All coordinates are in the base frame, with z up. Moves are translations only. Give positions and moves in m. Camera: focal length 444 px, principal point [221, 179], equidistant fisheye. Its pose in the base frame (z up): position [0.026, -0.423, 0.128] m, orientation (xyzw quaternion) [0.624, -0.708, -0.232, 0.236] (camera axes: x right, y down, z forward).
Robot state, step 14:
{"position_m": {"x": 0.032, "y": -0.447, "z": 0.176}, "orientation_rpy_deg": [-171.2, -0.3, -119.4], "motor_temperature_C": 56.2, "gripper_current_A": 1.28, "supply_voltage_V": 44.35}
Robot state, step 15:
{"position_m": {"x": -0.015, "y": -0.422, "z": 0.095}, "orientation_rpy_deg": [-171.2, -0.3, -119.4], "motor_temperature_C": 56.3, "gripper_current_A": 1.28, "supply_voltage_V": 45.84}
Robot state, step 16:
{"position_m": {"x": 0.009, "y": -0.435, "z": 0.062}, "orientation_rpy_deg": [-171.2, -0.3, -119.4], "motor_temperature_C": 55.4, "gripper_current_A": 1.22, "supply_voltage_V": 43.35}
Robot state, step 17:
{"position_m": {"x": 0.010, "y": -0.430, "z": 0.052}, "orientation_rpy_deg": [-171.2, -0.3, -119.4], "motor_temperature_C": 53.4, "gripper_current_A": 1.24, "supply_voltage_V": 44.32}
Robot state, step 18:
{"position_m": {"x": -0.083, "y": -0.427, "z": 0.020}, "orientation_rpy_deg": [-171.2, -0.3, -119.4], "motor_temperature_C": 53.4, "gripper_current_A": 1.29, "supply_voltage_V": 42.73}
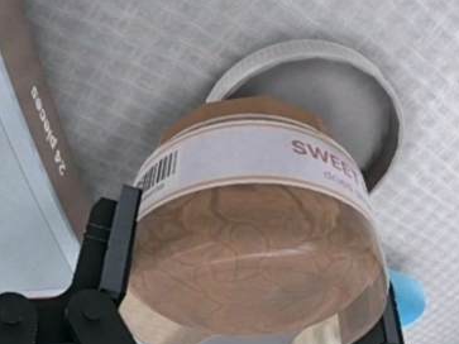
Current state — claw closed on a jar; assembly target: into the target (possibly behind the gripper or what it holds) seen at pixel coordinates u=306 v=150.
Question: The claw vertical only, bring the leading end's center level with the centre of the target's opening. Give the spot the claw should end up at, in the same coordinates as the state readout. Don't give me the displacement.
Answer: {"x": -0.083, "y": -0.427, "z": 0.014}
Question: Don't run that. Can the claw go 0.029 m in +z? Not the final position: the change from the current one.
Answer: {"x": 0.000, "y": 0.000, "z": 0.029}
